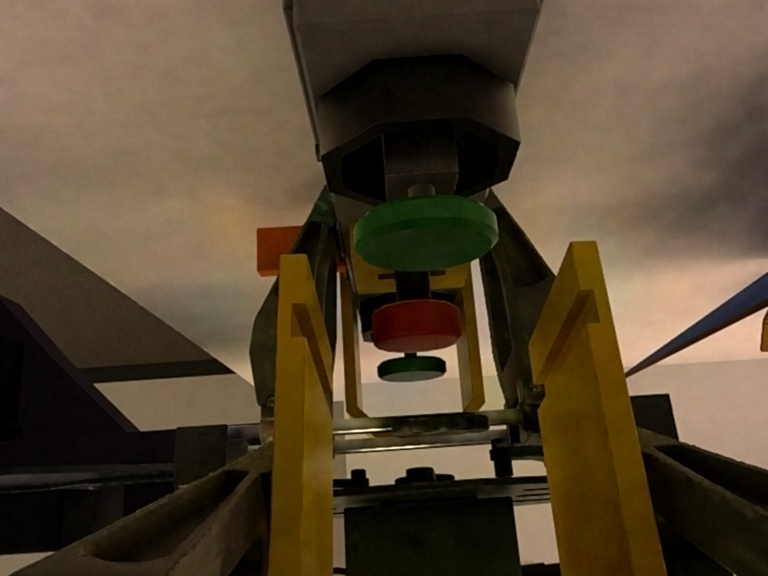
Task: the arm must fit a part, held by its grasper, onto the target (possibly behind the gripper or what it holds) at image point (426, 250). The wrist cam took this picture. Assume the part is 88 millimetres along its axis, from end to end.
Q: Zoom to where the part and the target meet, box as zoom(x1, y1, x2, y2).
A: zoom(190, 106, 660, 576)
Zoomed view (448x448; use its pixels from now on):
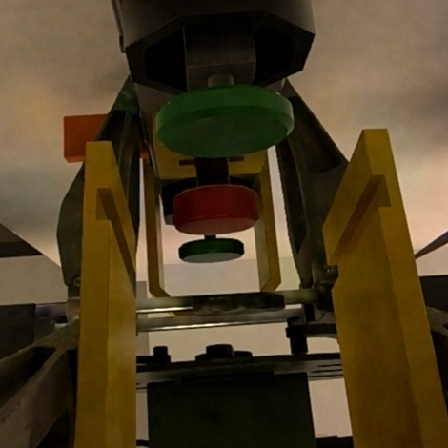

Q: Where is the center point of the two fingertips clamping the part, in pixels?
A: (244, 352)

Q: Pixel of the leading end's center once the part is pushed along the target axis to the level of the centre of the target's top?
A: (227, 138)

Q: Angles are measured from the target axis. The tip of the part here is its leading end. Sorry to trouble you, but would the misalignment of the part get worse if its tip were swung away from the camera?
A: Yes

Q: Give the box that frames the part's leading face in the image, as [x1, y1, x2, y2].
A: [85, 127, 387, 237]

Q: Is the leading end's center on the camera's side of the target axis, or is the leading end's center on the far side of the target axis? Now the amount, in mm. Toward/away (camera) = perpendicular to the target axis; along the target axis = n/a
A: 0.4 mm to the far side

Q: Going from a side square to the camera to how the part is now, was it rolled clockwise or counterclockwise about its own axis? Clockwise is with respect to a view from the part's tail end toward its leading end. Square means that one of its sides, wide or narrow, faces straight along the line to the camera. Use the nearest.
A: clockwise

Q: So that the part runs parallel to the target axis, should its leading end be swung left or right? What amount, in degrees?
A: 1° left

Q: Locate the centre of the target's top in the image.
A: (225, 138)

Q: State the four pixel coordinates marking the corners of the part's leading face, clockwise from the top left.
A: (85, 141), (387, 127), (341, 227), (116, 237)

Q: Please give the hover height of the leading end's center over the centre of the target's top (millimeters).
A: 12.6

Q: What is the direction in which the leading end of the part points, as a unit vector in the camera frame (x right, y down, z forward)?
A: [-0.04, -0.89, 0.46]

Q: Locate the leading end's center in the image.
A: (232, 190)

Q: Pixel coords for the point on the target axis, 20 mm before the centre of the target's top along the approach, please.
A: (232, 221)

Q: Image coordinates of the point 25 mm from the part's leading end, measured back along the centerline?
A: (240, 297)
